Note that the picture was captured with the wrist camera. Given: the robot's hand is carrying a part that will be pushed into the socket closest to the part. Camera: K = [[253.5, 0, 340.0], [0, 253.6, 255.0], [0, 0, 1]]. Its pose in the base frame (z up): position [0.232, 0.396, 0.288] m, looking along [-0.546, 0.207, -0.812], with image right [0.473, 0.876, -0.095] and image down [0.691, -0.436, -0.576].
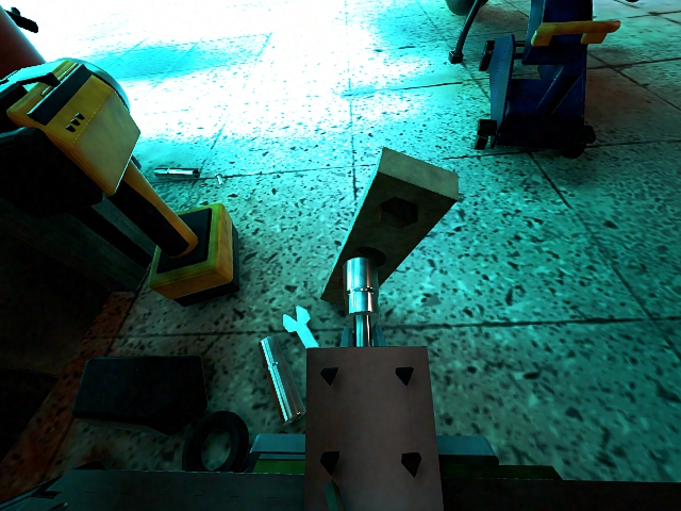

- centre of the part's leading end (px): (359, 266)

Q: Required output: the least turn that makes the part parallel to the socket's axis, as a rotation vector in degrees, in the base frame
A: [0, 0, -14]

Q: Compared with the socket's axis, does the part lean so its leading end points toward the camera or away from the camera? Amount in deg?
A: away, 1.8 degrees

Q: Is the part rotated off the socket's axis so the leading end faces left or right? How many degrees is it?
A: left, 13.5 degrees

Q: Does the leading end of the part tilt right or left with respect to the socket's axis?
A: left
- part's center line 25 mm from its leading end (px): (361, 295)
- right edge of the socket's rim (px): (386, 261)
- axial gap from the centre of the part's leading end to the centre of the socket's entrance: 11 mm
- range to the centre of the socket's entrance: 20.6 cm

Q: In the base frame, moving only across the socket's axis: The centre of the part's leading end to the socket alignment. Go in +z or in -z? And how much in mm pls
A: -z, 2 mm
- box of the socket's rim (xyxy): [351, 246, 386, 267]
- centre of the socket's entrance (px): (368, 257)
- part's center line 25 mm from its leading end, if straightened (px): (353, 294)
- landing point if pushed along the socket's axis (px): (362, 255)
